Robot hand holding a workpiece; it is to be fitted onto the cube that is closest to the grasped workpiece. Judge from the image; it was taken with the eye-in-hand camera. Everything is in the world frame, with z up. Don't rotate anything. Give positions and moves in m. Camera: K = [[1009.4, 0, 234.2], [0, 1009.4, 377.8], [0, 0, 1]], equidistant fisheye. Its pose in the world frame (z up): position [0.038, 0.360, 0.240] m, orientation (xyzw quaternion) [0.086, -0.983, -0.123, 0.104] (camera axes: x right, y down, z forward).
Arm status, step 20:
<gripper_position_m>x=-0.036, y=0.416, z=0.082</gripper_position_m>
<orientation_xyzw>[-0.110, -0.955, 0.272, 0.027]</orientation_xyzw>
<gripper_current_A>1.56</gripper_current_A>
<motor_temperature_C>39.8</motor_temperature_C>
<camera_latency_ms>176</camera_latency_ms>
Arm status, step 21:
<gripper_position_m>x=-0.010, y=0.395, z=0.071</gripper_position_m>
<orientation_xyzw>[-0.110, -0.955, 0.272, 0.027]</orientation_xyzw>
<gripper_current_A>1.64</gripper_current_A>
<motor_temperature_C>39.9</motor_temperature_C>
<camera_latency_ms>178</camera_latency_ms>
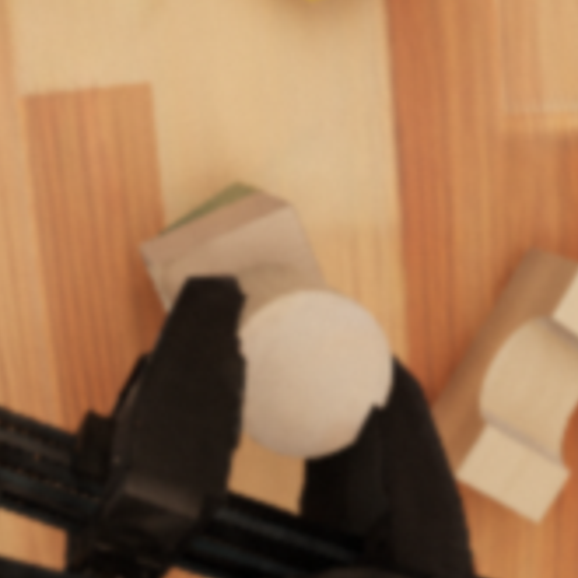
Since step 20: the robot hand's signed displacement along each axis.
x=0.026, y=-0.021, z=-0.011

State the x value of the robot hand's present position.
-0.010 m

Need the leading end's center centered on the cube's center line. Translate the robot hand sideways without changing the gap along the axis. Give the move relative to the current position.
x=0.003, y=-0.005, z=0.000
